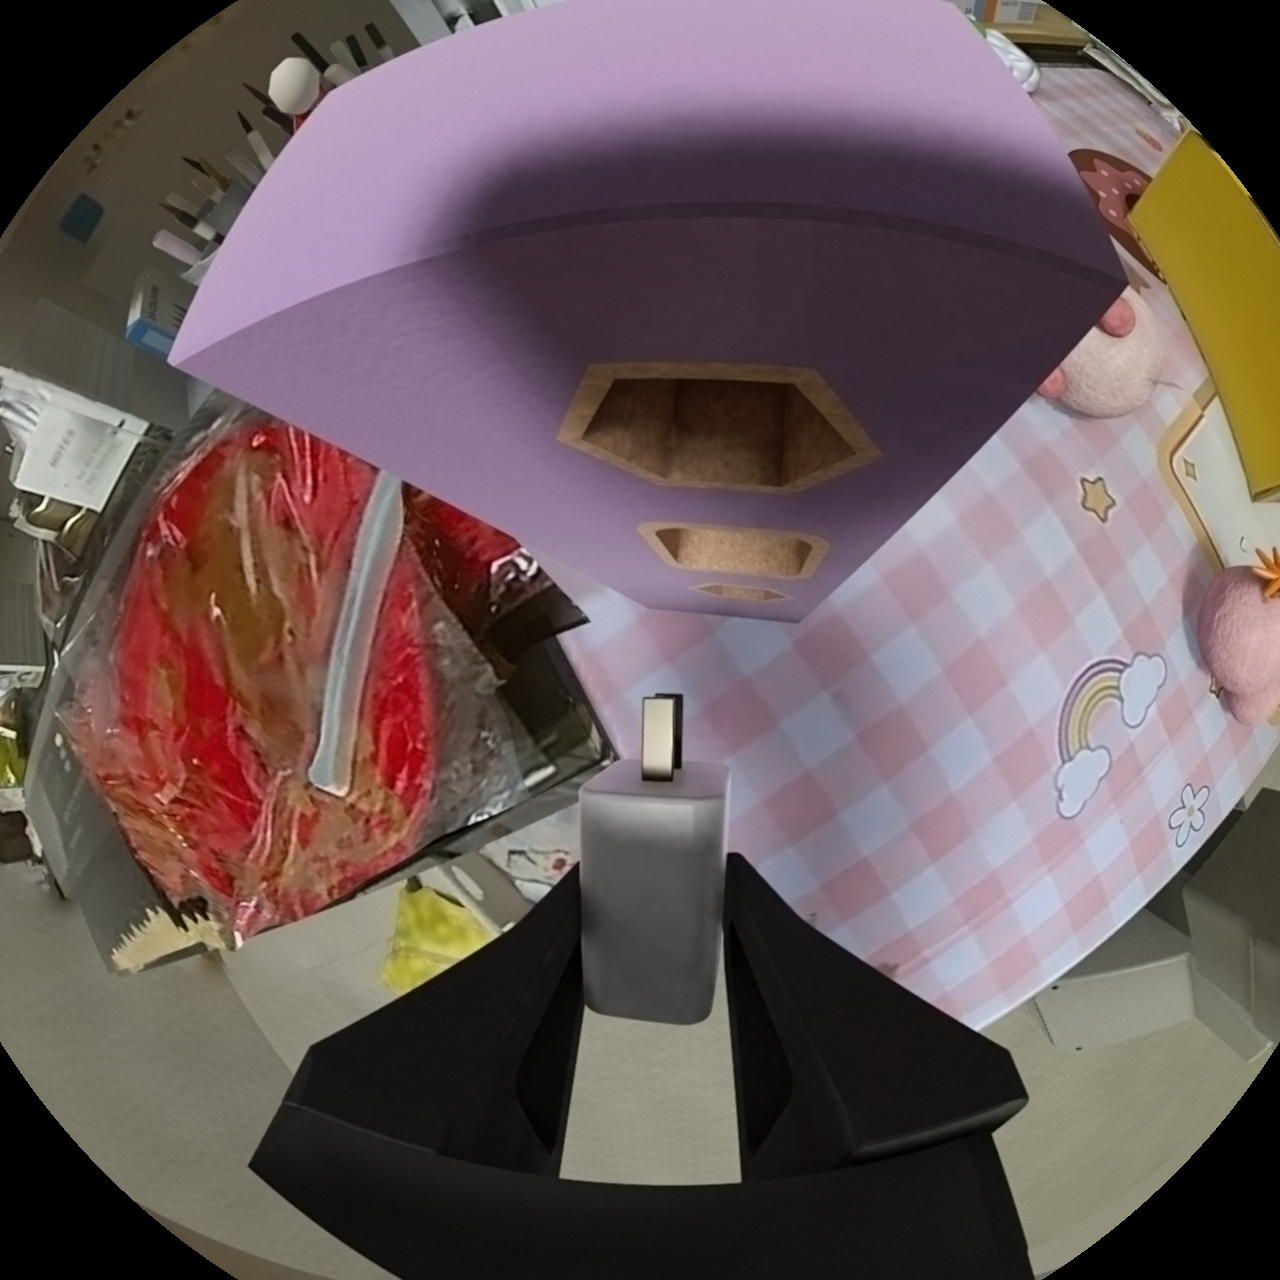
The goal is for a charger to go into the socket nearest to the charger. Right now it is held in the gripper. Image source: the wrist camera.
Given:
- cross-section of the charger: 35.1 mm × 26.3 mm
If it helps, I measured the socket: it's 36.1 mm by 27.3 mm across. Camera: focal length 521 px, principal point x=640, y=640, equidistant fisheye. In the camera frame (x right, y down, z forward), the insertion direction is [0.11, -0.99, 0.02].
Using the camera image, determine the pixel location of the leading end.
x=664, y=695
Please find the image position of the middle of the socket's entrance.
x=735, y=555
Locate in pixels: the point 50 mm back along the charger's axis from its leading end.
x=659, y=925
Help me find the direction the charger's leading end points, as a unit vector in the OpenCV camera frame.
[0.01, -1.00, 0.05]
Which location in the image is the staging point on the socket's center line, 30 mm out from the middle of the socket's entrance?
x=719, y=709
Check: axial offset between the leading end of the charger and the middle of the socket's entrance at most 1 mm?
no
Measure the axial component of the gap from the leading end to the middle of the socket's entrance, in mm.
28.5 mm
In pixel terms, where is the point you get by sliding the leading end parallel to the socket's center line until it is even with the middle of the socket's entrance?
x=680, y=552
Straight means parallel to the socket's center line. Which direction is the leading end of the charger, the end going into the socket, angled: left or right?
left
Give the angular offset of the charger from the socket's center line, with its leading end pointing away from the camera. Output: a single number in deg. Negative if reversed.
1
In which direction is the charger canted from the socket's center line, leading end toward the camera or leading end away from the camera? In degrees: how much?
away, 1°
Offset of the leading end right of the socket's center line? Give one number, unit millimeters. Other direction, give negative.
-11.0
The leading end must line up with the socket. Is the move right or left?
right
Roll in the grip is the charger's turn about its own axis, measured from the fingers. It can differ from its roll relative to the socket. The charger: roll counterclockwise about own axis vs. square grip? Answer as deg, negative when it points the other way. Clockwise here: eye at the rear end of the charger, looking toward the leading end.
9
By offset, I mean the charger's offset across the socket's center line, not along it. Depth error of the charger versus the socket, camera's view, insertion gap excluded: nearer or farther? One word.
farther
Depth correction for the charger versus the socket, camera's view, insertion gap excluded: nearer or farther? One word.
nearer
